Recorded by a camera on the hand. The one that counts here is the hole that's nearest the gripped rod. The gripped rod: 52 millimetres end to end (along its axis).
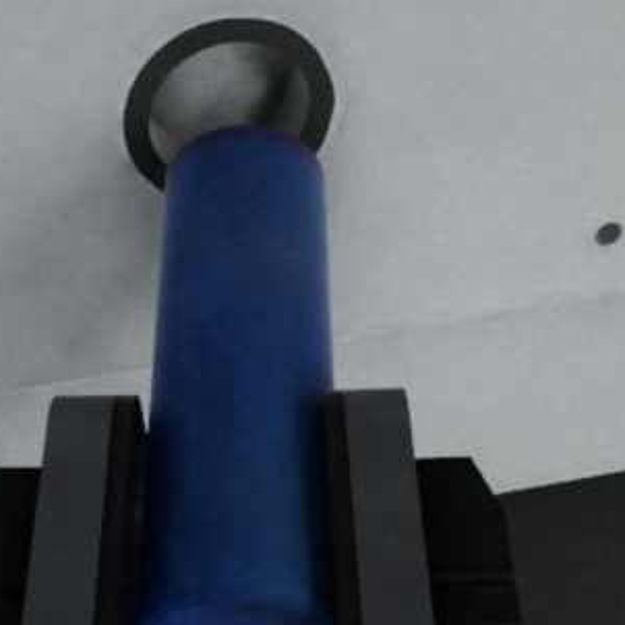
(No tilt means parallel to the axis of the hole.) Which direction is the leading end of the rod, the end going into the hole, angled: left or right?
right

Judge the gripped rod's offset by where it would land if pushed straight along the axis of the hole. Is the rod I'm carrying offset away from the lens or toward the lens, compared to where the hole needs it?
It's offset away from the lens.

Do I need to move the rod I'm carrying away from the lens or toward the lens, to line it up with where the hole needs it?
I need to move it toward the lens.

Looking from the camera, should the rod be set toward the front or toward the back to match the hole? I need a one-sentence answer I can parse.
It should be set toward the front.

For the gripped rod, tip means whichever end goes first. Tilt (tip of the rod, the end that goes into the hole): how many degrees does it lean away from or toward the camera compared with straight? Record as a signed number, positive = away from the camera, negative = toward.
-3°

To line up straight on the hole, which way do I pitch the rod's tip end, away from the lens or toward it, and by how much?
Away from the lens, 3°
